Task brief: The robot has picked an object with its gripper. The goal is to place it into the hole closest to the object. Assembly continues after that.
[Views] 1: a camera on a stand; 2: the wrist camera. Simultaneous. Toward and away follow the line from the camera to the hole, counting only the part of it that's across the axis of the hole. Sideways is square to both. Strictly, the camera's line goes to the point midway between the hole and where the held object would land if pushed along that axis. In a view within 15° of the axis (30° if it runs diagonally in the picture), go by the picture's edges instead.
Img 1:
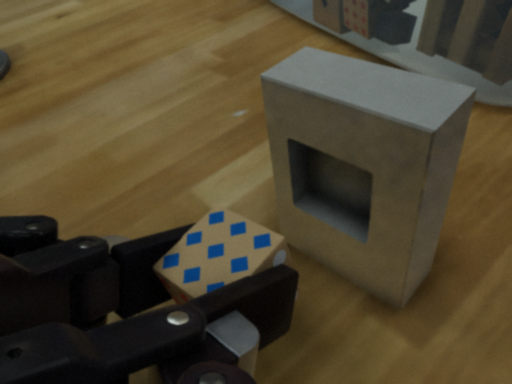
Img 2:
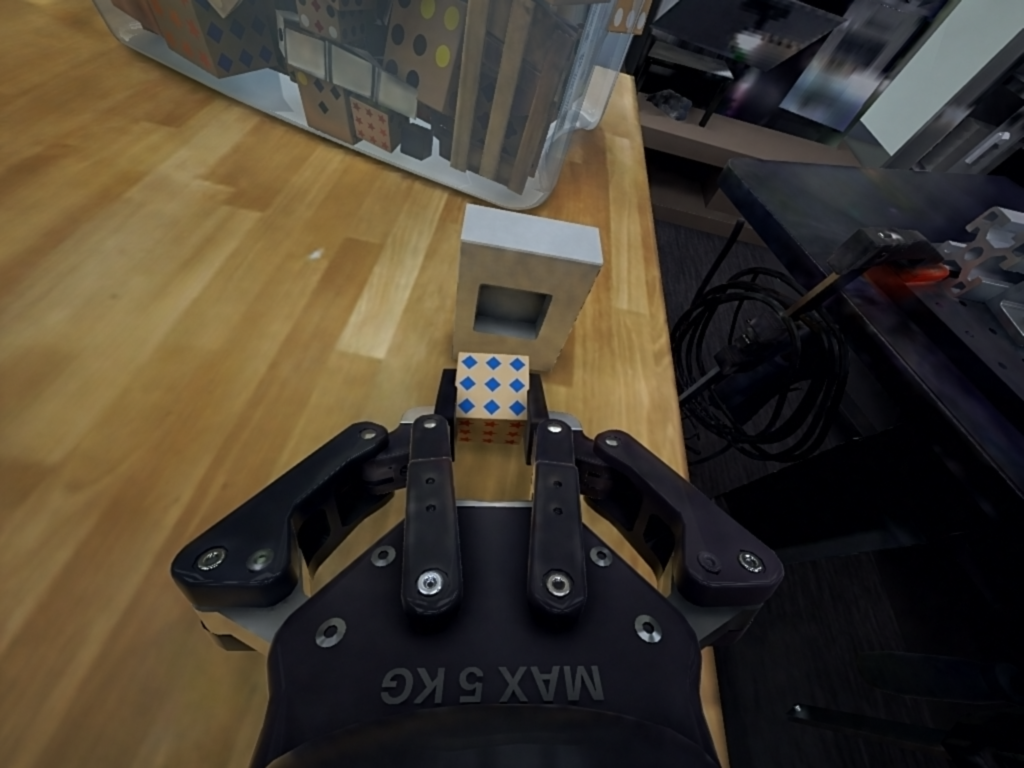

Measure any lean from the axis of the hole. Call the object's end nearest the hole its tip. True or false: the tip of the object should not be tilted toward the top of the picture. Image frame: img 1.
True
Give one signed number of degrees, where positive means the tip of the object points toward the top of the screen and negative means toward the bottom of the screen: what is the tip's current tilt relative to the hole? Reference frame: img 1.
3
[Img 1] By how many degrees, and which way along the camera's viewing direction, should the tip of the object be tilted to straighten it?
4° away from the camera
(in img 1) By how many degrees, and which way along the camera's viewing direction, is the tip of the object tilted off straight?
4° toward the camera
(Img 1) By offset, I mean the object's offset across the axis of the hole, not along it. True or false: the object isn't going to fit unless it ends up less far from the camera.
True
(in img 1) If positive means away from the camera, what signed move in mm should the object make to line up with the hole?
-9.0 mm
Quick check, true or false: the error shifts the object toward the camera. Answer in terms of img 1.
False
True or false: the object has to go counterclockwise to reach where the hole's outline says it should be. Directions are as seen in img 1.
False.
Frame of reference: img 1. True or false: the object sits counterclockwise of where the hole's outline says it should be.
True.
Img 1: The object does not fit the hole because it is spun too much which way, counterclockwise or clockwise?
counterclockwise
